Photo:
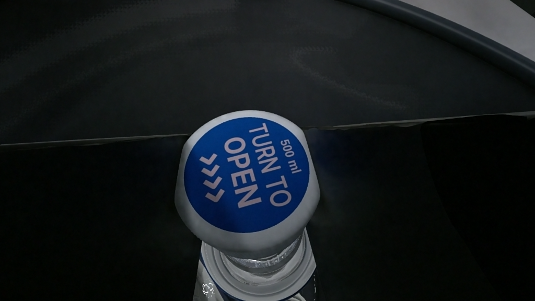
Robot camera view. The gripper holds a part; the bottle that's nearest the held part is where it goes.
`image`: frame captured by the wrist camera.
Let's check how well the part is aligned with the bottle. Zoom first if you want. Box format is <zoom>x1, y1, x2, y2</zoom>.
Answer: <zoom>150, 111, 340, 301</zoom>
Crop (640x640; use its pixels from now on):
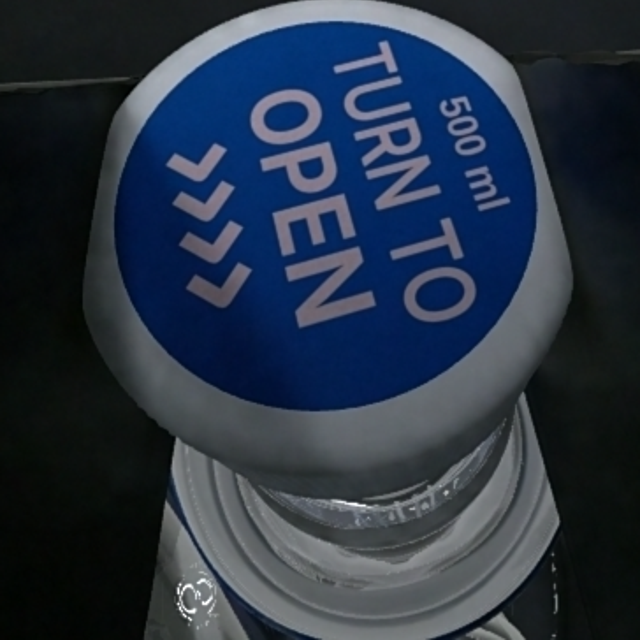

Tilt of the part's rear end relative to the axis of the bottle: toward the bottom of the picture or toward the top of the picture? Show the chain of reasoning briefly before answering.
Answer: Bottom at (345, 277)
10 mm back along its center line: (335, 230)
If it were straight, that would be at (337, 239)
The difference has a component of 8.8 px toward the top of the picture
At about 14.67 px/mm, that's 8.8 / 14.67 = 0.6 mm
Its rear end leans asin(0.6 / 10) = 3° that way, so its bottom points toward the bottom of the picture
So: Up

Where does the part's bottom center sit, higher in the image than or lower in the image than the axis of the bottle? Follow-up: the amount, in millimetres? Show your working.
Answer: Bottom at (345, 277), bottle at (364, 355)
Gap along the axis ≈ 10.2 mm
Pushed straight on, it lands at (352, 305)
Its miss has a component of 49.9 px toward the top of the picture
Scale that way ≈ 11.45 px/mm
Offset = 49.9 / 11.45 = 4.4 mm
So: 4.4 mm higher

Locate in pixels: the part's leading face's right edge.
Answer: (546, 276)

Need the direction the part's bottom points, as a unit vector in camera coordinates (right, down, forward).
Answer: [0.01, 0.48, 0.88]

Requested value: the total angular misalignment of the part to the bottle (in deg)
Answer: 4
